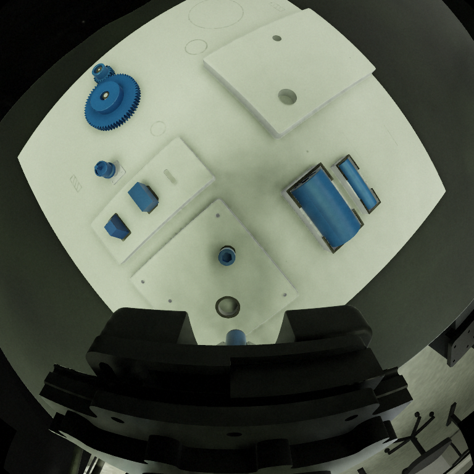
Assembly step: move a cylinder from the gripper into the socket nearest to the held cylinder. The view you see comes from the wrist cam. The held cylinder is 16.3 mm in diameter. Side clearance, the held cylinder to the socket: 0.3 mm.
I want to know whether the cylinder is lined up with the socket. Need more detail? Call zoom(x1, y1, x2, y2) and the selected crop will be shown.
zoom(190, 270, 290, 370)
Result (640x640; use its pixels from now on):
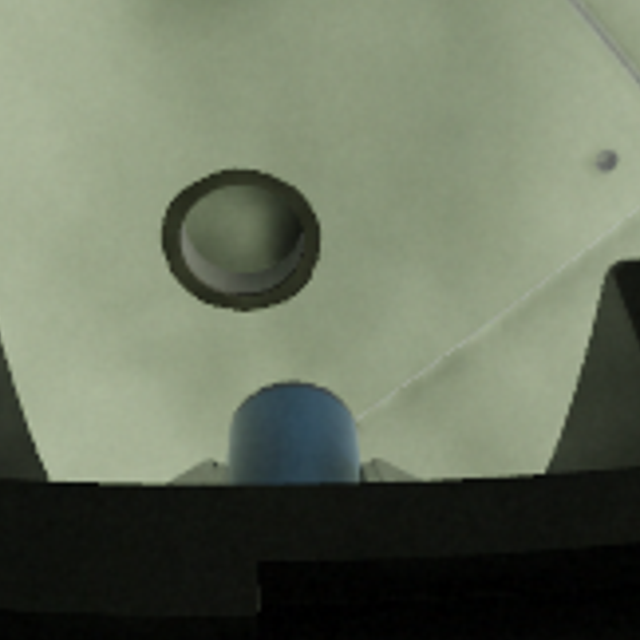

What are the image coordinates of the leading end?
(293,436)

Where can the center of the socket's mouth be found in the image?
(242,241)

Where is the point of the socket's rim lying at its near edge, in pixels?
(243,184)

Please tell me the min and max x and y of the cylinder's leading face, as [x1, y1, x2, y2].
[228, 379, 356, 490]

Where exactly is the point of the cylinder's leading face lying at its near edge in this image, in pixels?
(294,379)

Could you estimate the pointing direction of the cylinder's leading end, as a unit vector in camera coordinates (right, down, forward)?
[-0.01, -0.02, 1.00]

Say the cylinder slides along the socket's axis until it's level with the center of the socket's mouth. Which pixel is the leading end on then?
(291,347)

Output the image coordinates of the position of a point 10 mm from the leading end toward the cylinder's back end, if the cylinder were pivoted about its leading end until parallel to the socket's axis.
(293,478)

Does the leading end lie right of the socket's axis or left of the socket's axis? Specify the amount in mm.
7.2 mm right

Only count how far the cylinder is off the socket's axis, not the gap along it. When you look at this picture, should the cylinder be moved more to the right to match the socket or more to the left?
left

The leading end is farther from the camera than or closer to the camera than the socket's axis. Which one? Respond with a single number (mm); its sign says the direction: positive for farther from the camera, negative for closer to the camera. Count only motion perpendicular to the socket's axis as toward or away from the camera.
16.6

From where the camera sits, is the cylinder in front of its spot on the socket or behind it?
behind
